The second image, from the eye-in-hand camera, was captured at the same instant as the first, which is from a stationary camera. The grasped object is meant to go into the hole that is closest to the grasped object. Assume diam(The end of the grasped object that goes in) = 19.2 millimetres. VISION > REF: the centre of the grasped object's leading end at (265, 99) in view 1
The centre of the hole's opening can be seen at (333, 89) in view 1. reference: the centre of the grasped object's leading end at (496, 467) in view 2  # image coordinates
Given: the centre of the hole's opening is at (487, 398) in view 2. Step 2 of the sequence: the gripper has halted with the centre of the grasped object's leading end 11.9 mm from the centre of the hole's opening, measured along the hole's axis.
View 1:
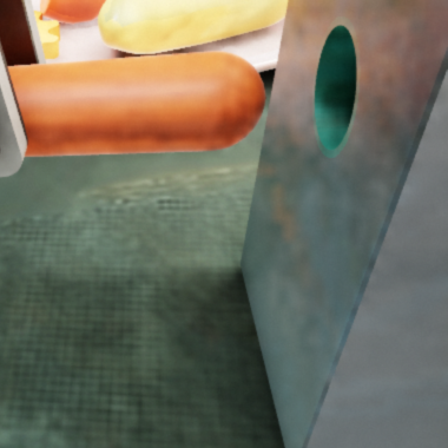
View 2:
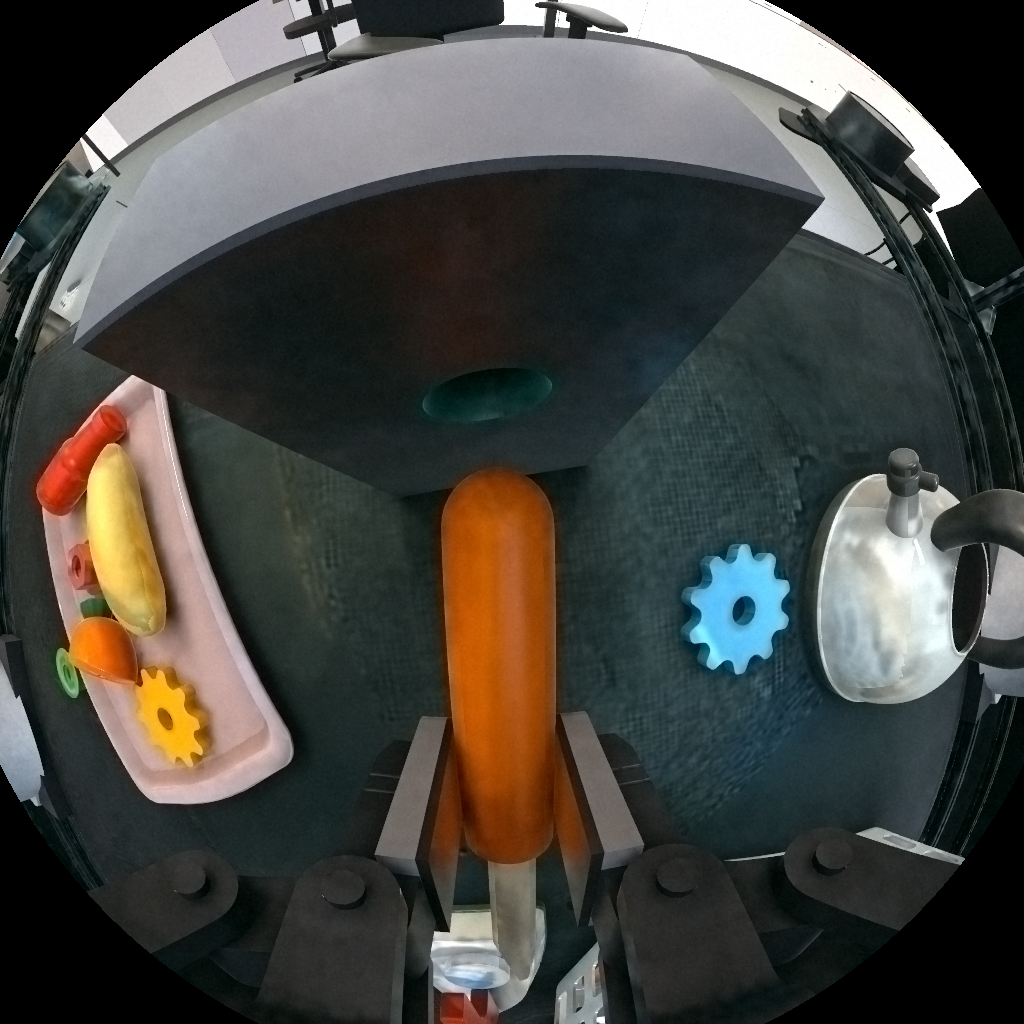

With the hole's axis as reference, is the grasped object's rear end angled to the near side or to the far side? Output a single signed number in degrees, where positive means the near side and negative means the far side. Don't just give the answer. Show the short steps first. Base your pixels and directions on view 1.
If it were straight, the grasped object would be seen about 77° from end-on
It's seen about 86° from end-on
Its rear end leans 86 - 77 = 9° to the far side, so its leading end points to the near side
Answer: -9
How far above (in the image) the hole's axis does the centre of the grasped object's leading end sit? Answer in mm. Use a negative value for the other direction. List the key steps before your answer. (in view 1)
Leading end at (265, 99), hole at (333, 89)
Gap along the axis ≈ 11.9 mm
Pushed straight in, it lands at (331, 95)
Its miss has a component of 6.1 px toward the bottom of the picture
Scale that way ≈ 5.49 px/mm
Offset = 6.1 / 5.49 = 1.1 mm
Answer: -1.1
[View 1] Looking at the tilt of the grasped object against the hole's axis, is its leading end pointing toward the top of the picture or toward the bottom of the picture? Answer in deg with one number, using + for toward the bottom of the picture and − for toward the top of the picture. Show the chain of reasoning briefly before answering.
Leading end at (265, 99)
30 mm back along its center line: (109, 107)
If it were straight, that would be at (108, 108)
The difference has a component of 1.4 px toward the top of the picture
At about 5.07 px/mm, that's 1.4 / 5.07 = 0.3 mm
Its rear end leans asin(0.3 / 30) = 1° that way, so its leading end points toward the bottom of the picture
Answer: 1
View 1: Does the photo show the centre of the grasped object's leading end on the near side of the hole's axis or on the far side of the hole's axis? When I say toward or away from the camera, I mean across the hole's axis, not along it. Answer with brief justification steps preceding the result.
View 1: leading end at (265, 99), hole at (333, 89)
View 2: leading end at (496, 467), hole at (487, 398)
Let g be the gap along the axis, d the offset away from view 1's camera, and s the offset downward in view 1
s ≈ 1.1 mm
In view 1 it looks 11.7 mm out along the axis: 0.95 g + 0.31 d = 11.7
In view 2 it looks -0.5 mm across the axis (right is positive): -0.87 d + 0.49 s = -0.5
Solving: g = 11.9 mm, d = 1.2 mm
Answer: far side
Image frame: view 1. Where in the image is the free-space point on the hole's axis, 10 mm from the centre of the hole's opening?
(277, 92)
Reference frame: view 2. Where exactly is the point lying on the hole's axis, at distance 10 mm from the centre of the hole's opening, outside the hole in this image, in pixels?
(497, 453)
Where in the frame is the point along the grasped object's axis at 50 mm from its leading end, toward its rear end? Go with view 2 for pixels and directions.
(504, 739)
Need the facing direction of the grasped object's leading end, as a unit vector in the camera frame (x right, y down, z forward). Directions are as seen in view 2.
[-0.02, -1.00, 0.01]
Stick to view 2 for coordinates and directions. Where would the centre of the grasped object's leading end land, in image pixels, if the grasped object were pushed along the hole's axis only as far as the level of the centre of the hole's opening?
(485, 402)
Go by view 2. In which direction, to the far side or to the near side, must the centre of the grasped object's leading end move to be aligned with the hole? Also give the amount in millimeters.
near side, 1.6 mm
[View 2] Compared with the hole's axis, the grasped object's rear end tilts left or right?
left
